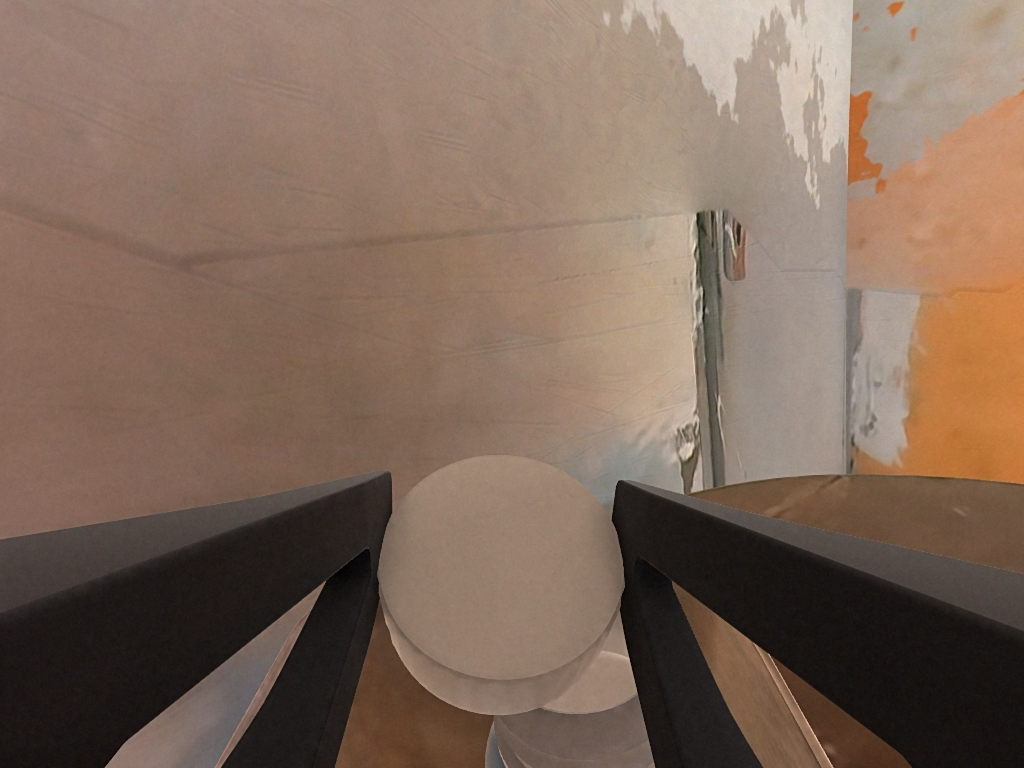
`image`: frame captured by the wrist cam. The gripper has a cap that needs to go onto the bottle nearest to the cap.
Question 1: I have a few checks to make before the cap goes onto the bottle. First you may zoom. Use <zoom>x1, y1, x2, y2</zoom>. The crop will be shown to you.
<zoom>280, 298, 750, 768</zoom>
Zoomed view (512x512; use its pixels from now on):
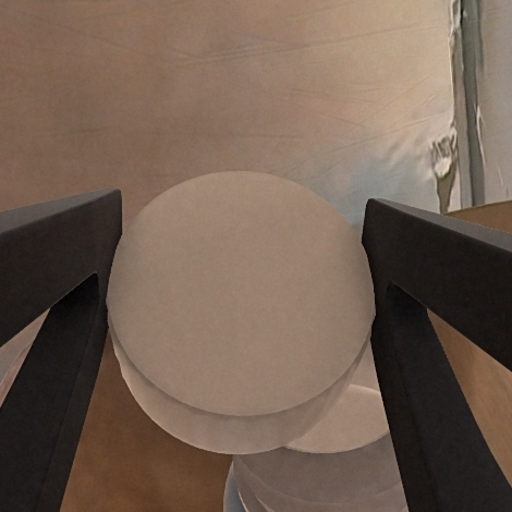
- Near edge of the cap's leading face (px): (246, 455)
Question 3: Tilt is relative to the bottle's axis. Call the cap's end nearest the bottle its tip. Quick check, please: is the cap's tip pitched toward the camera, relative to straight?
No
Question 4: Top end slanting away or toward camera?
toward
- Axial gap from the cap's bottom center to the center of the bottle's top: 11.2 mm
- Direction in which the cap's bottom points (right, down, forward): [-0.06, 0.77, 0.64]
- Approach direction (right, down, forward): [0.17, 0.94, 0.30]
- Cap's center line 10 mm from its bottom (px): (241, 282)
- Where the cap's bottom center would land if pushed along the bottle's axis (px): (250, 365)
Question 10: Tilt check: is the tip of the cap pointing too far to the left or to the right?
left
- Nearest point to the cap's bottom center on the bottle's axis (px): (314, 307)
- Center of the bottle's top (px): (322, 360)
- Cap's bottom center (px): (238, 313)
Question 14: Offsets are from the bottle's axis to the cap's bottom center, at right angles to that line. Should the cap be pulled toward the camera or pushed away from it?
pulled
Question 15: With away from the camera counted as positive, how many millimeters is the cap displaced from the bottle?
2.2 mm
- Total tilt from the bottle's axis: 26 deg
